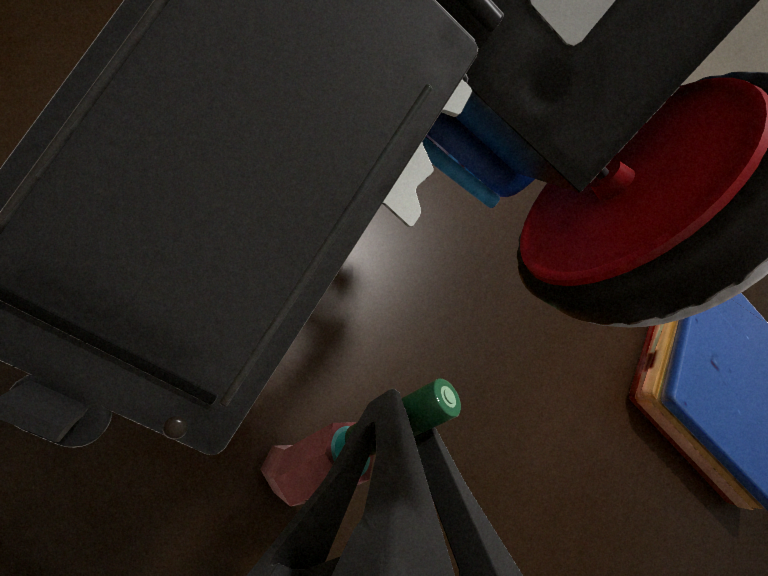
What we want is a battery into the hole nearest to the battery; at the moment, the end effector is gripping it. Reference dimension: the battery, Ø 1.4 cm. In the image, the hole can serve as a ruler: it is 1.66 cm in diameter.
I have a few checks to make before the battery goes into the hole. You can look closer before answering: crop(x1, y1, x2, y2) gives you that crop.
crop(300, 390, 450, 540)
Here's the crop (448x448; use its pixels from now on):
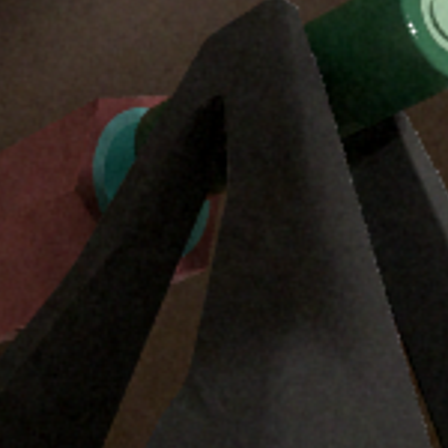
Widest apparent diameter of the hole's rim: 129 px
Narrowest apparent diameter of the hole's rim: 92 px
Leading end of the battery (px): [170, 156]
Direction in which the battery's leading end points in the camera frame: [-0.68, 0.53, 0.51]
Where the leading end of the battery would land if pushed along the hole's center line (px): [161, 161]
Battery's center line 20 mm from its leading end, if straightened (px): [269, 108]
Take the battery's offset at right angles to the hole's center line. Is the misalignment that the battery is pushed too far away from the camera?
Yes
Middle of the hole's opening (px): [153, 182]
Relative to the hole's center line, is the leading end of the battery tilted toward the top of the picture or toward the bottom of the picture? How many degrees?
0°
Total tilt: 1°
